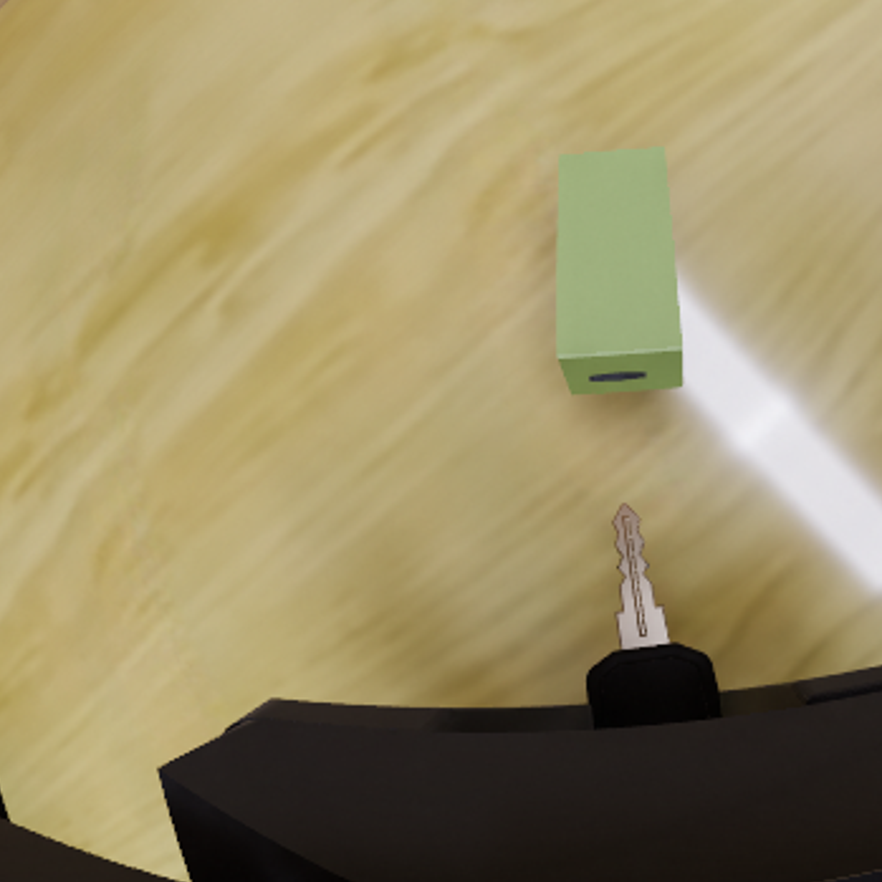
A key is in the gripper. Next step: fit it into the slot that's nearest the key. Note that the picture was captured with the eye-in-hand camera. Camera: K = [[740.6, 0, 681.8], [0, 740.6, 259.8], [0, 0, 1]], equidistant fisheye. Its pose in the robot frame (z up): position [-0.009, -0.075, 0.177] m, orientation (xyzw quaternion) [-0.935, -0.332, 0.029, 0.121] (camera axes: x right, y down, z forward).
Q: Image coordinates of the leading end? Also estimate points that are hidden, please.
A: (623, 503)
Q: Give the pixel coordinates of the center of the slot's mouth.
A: (617, 376)
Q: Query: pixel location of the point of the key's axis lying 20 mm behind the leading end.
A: (641, 620)
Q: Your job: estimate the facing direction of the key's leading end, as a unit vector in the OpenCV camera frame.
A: [-0.16, -0.85, 0.50]
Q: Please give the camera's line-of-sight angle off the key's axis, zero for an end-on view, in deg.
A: 78
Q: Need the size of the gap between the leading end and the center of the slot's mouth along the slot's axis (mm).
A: 23
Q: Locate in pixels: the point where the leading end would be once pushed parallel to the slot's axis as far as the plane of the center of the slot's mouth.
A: (617, 381)
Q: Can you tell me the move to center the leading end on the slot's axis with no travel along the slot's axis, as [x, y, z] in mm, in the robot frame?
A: [-0.3, 0.6, 2.0]
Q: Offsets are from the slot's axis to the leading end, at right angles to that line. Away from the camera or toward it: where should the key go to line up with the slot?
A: Toward it
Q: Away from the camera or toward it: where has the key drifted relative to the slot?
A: Away from it
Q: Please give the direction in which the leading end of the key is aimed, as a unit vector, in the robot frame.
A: [-0.71, 0.64, -0.29]
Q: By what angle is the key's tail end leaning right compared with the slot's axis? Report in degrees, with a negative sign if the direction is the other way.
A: 5
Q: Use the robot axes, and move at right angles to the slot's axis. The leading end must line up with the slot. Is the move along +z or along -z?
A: +z
